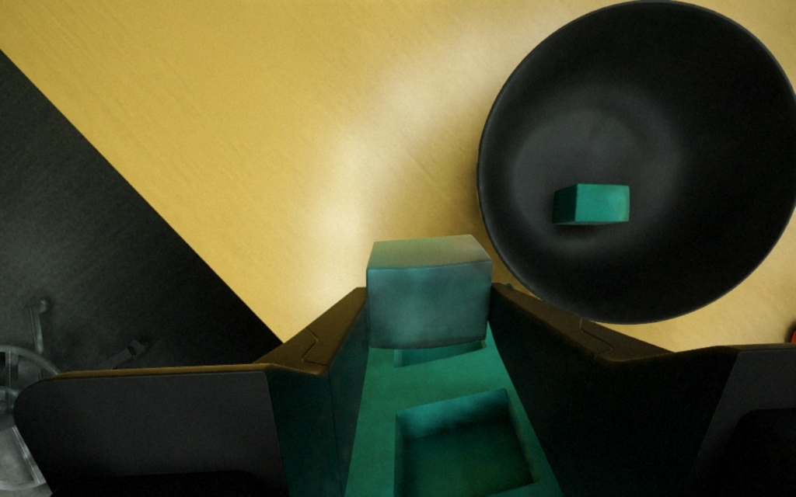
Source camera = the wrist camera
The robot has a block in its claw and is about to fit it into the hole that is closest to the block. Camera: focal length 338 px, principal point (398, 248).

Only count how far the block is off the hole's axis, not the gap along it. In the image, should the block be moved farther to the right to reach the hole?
Yes
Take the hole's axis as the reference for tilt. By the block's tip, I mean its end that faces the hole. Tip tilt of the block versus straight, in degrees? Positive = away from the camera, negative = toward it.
-2°
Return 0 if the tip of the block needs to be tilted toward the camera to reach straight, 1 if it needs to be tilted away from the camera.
1
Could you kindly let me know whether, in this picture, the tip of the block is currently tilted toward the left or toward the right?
The tip is tilted toward the left.
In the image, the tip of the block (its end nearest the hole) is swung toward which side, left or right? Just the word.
left
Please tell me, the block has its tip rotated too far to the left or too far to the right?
Too far to the left.
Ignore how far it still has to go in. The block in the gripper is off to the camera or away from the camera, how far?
Away from the camera, 22.0 mm.
